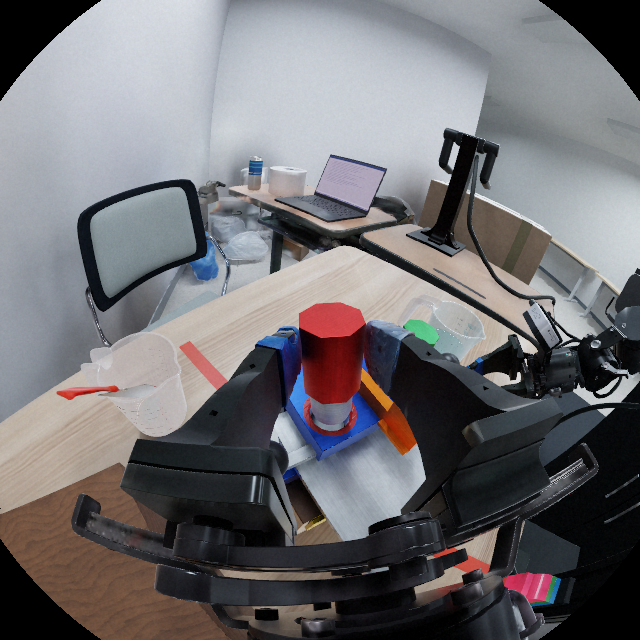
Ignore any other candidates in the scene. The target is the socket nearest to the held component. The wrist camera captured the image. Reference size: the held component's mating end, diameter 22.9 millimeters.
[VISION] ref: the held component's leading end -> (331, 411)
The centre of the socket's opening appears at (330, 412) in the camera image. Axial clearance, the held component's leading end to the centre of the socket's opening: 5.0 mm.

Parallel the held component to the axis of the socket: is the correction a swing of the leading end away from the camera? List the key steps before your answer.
Leading end at (331, 411)
50 mm back along its center line: (331, 342)
If it were straight, that would be at (351, 352)
The difference has a component of 4.3 px away from the camera
At about 1.51 px/mm, that's 4.3 / 1.51 = 2.8 mm
Its tail end leans asin(2.8 / 50) = 3° that way, so its leading end points towards the camera
Answer: Yes

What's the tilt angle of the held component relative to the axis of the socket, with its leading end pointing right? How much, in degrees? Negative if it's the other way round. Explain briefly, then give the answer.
Leading end at (331, 411)
50 mm back along its center line: (331, 342)
If it were straight, that would be at (351, 352)
The difference has a component of 22.5 px left
At about 2.21 px/mm, that's 22.5 / 2.21 = 10.2 mm
Its tail end leans asin(10.2 / 50) = 12° that way, so its leading end points right
Answer: 12

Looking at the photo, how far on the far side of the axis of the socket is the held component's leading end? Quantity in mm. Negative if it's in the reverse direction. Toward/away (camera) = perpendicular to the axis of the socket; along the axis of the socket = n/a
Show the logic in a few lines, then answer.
Leading end at (331, 411), socket at (330, 412)
Gap along the axis ≈ 5.0 mm
Pushed straight in, it lands at (329, 415)
Its miss has a component of 3.6 px towards the camera
Scale that way ≈ 1.39 px/mm
Offset = 3.6 / 1.39 = 2.6 mm
Answer: -2.6
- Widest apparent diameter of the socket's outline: 43 px
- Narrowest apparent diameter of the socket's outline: 35 px
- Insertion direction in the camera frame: [-0.15, 0.77, 0.62]
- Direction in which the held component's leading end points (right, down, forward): [0.03, 0.85, 0.53]
